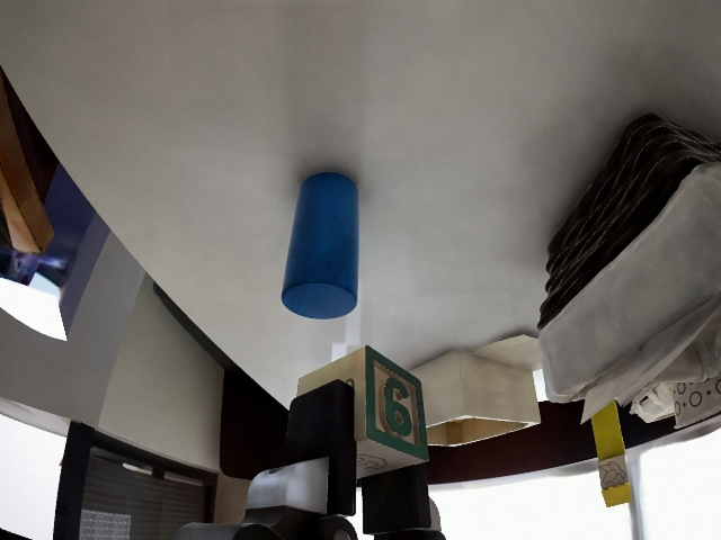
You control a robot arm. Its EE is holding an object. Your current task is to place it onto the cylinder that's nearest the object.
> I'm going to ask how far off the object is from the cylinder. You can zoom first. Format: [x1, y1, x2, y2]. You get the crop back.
[190, 200, 510, 520]
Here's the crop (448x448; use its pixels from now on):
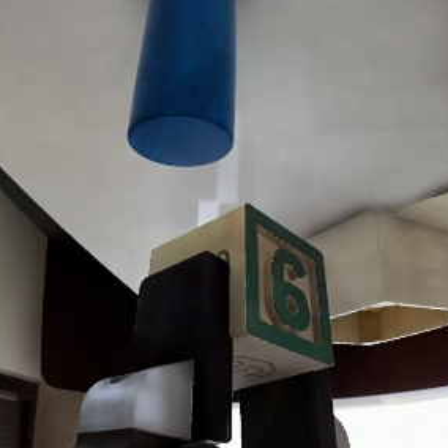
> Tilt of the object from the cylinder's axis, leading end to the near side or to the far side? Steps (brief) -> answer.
If it were straight, the object would be seen about 71° from end-on
It's seen about 59° from end-on
Its rear end leans 71 - 59 = 12° to the near side, so its leading end points to the far side
=> Far side
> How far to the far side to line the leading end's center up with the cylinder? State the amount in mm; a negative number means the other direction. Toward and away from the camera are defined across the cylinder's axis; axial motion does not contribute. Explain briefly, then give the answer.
Leading end at (238, 251), cylinder at (180, 144)
Gap along the axis ≈ 29.5 mm
Pushed straight on, it lands at (238, 148)
Its miss has a component of 1.3 px to the far side
Scale that way ≈ 1.89 px/mm
Offset = 1.3 / 1.89 = 0.7 mm
=> -0.7
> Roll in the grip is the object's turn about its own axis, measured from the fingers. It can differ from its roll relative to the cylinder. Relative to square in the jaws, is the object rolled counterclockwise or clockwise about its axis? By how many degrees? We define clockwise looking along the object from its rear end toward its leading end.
0 degrees
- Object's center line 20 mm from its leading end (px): (237, 326)
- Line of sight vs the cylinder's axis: 59 degrees
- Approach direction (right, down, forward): [0.00, -0.81, 0.59]
